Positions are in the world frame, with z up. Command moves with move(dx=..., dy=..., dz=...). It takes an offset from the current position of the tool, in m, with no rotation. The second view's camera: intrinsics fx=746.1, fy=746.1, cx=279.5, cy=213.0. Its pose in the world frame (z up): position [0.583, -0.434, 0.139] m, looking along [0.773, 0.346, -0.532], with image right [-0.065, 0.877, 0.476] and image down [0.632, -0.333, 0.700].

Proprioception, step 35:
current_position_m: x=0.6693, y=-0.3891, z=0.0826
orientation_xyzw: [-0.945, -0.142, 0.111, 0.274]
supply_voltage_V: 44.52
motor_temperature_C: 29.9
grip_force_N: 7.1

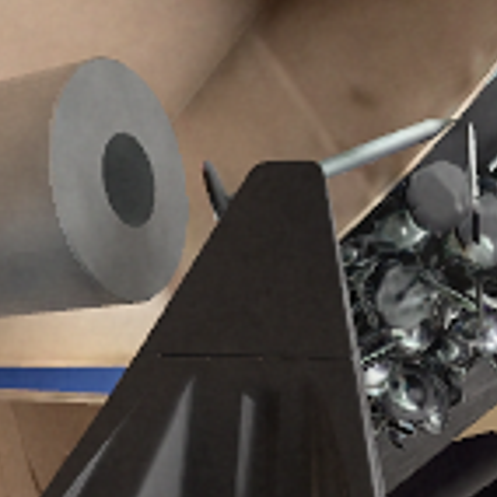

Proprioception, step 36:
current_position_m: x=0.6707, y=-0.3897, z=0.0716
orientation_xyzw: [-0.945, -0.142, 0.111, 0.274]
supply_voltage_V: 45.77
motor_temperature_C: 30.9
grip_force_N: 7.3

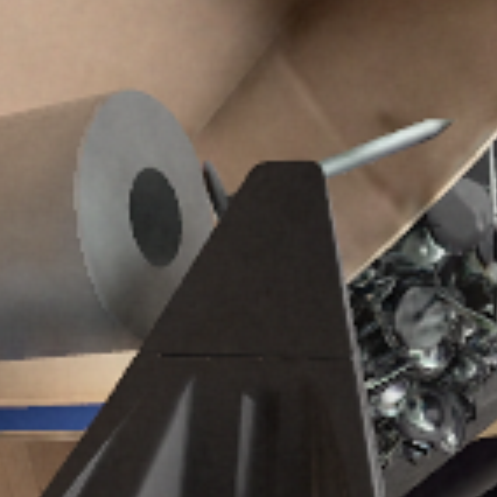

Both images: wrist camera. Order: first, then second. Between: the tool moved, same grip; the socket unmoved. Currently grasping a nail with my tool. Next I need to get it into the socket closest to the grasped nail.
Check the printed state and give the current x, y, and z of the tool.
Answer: x=0.6707, y=-0.3897, z=0.0716
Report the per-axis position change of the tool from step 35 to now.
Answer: x=0.0014, y=-0.0006, z=-0.0110
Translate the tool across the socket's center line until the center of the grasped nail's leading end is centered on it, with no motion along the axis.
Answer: move(dx=0.0022, dy=0.0024, dz=-0.0016)
